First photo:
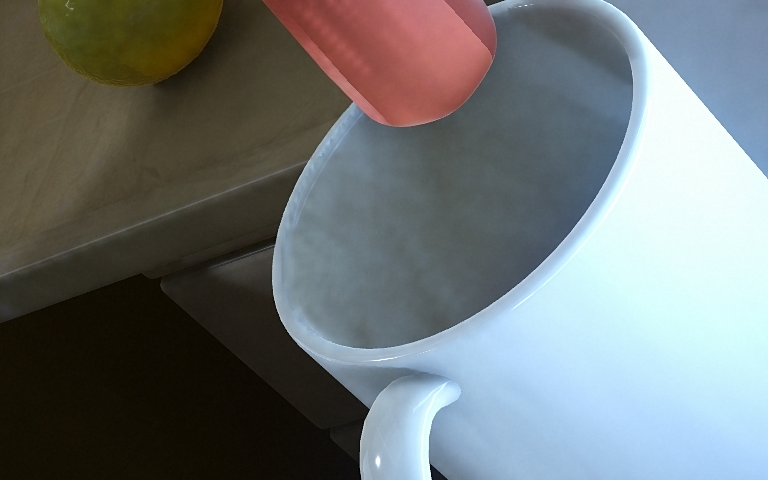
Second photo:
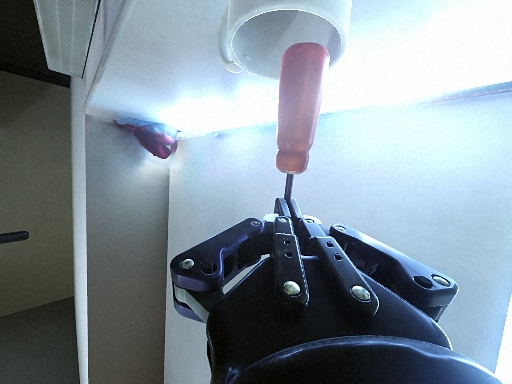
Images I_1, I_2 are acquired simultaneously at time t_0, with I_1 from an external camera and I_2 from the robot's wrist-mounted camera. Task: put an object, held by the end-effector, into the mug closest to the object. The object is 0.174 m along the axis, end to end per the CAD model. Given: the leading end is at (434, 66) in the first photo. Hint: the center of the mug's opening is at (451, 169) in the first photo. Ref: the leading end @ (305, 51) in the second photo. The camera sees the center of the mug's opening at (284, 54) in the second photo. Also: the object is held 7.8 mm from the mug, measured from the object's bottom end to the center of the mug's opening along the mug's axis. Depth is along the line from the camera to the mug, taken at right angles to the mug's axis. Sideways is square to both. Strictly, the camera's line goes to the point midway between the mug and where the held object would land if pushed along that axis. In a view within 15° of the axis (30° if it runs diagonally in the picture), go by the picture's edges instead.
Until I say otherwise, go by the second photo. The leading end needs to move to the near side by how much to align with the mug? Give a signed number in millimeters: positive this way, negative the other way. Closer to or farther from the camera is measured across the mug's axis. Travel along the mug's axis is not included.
-16
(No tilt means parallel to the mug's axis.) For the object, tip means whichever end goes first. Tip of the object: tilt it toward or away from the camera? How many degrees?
Away, 9.1°
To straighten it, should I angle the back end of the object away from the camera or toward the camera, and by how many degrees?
Toward the camera, 9.1 degrees
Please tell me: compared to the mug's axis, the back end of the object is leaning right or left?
left
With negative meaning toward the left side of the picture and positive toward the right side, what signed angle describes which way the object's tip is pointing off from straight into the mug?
+1.7°
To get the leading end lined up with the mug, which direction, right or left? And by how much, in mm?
left, 16 mm
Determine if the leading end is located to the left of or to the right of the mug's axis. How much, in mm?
right, 16 mm
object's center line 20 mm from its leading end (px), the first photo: (381, 10)
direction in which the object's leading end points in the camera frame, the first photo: [0.53, 0.50, 0.69]
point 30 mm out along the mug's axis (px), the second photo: (281, 93)
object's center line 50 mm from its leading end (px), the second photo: (296, 125)
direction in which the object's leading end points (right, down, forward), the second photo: [0.08, -0.96, -0.25]
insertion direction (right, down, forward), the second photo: [0.07, -0.99, -0.10]
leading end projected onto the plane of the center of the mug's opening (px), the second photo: (307, 39)
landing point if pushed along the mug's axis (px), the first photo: (456, 90)
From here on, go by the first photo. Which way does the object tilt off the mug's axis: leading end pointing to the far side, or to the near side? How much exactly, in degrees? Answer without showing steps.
far side, 9.2°
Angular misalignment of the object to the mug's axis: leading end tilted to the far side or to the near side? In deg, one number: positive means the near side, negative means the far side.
-9.2
